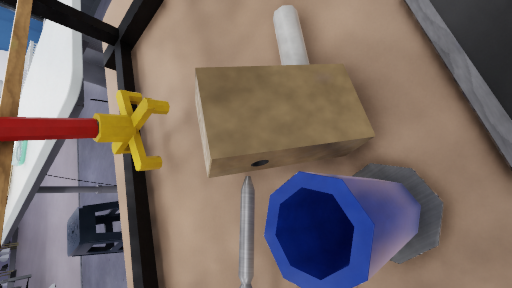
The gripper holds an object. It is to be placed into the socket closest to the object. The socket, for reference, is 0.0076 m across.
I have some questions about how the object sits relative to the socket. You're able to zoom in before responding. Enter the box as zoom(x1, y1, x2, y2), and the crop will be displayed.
zoom(180, 120, 300, 240)
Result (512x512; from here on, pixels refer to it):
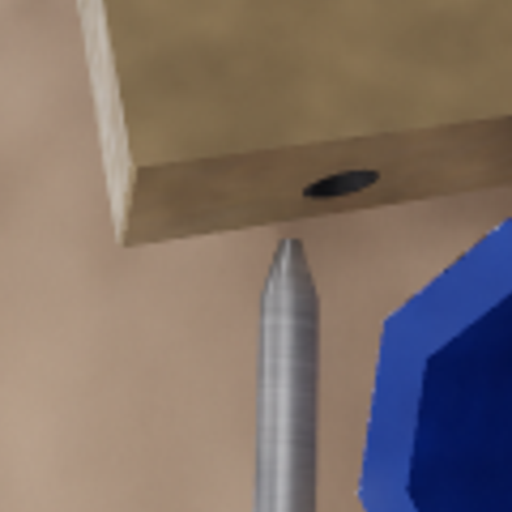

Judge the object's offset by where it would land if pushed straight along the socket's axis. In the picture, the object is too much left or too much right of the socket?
Too much left

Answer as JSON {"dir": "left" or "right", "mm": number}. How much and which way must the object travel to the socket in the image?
{"dir": "right", "mm": 7}

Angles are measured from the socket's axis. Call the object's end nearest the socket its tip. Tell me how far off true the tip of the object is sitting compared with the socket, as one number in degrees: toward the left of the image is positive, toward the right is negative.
-14°

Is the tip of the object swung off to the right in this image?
Yes.

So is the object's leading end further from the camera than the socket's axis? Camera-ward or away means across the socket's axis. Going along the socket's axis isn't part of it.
yes

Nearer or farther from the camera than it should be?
farther

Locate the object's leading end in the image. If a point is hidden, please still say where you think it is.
x=290, y=240

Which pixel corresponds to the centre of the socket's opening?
x=341, y=184

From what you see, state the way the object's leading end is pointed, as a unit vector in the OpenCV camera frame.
[0.01, -0.95, 0.32]

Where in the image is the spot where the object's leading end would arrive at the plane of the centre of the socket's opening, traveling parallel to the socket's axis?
x=284, y=215

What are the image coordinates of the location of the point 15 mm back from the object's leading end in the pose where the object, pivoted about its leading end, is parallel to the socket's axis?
x=318, y=366
